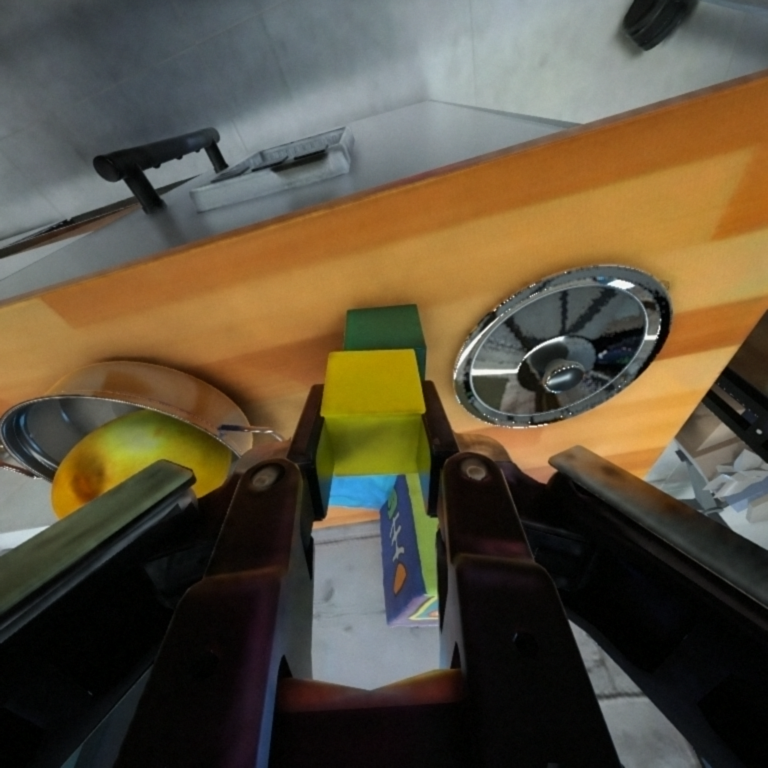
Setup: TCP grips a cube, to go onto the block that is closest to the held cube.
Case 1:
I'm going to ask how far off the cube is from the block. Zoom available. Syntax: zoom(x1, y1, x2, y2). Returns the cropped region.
zoom(250, 280, 490, 520)
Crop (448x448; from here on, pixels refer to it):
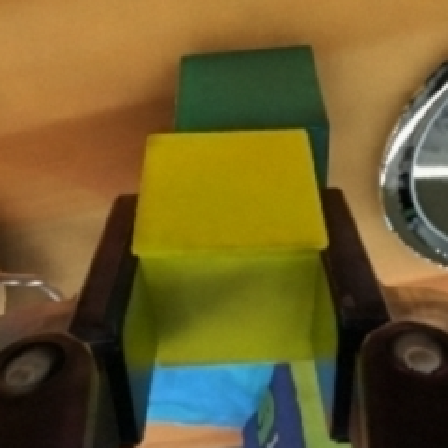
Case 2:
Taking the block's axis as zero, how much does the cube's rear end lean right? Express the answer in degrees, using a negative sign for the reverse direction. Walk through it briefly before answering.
Leading end at [230, 193]
20 mm back along its center line: [232, 272]
If it were straight, that would be at [232, 273]
The difference has a component of 0.7 px left
At about 5.81 px/mm, that's 0.7 / 5.81 = 0.1 mm
Its rear end leans asin(0.1 / 20) = 0° that way
Final answer: 0
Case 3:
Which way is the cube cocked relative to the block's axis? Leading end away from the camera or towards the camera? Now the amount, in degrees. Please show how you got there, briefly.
If it were straight, the cube would be seen about 44° from end-on
It's seen about 43° from end-on
Its rear end leans 44 - 43 = 1° towards the camera, so its leading end points away from the camera
Final answer: 1° away
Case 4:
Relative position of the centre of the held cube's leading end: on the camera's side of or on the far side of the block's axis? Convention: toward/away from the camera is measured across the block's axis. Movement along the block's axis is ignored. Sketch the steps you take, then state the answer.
Leading end at [230, 193], block at [255, 189]
Gap along the axis ≈ 1.5 mm
Pushed straight on, it lands at [230, 187]
Its miss has a component of 3.1 px towards the camera
Scale that way ≈ 3.62 px/mm
Offset = 3.1 / 3.62 = 0.9 mm
Final answer: camera's side
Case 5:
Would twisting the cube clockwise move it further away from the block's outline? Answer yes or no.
Yes
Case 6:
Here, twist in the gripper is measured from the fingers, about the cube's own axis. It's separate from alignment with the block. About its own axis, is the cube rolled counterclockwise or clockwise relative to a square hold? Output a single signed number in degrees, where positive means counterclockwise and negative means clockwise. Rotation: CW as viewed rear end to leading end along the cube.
0
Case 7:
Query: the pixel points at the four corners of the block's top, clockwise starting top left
[170, 136], [331, 124], [325, 234], [191, 243]
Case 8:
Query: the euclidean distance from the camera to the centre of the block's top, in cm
11.4 cm
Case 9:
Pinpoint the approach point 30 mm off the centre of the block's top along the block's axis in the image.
[264, 316]
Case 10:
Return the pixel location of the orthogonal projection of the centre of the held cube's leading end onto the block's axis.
[255, 194]
